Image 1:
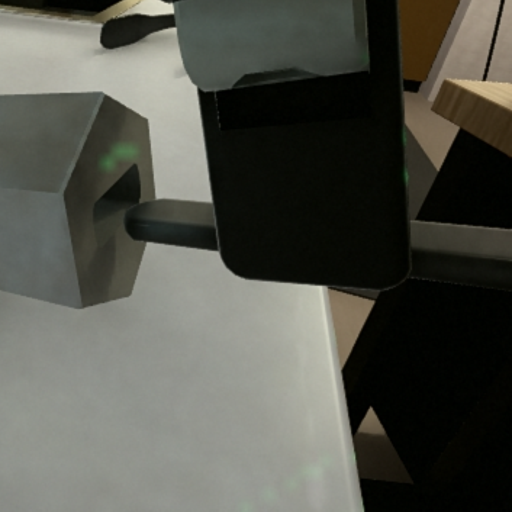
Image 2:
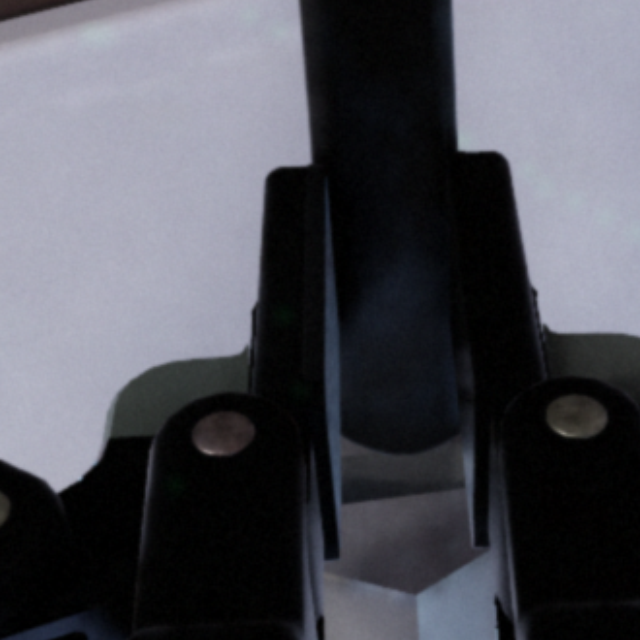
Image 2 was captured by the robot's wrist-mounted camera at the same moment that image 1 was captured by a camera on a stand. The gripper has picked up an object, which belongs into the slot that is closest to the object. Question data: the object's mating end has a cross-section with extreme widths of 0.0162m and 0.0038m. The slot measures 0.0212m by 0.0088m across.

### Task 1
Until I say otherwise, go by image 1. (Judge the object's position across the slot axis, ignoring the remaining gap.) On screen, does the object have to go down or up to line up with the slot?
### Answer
Up

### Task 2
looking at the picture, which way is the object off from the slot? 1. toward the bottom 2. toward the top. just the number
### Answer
1

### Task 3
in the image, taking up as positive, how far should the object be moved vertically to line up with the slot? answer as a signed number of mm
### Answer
+2.1 mm

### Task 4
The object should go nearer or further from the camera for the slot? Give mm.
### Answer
Further, 0.8 mm.

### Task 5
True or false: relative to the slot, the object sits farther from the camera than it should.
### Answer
False

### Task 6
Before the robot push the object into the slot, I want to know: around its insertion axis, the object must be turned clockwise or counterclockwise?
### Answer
Counterclockwise

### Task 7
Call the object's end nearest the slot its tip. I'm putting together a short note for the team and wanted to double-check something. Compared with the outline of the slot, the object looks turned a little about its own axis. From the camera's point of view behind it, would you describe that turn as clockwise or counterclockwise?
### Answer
Clockwise

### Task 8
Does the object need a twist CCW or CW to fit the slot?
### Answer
It needs an 11° twist CCW.
